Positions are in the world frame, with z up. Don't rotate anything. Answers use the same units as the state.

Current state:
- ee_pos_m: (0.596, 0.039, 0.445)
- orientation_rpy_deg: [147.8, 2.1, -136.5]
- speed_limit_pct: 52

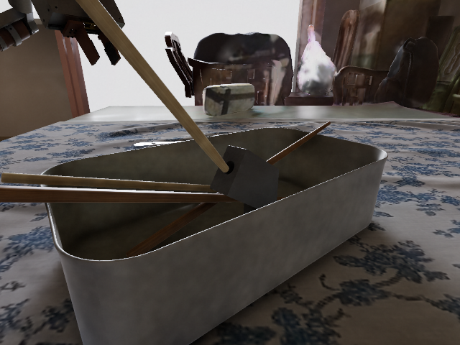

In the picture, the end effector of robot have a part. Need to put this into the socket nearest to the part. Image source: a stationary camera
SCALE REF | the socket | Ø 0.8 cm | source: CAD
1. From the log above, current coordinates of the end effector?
(0.596, 0.039, 0.445)

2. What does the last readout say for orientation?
[147.8, 2.1, -136.5]

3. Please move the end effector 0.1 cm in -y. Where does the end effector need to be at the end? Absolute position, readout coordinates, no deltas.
(0.596, 0.038, 0.445)
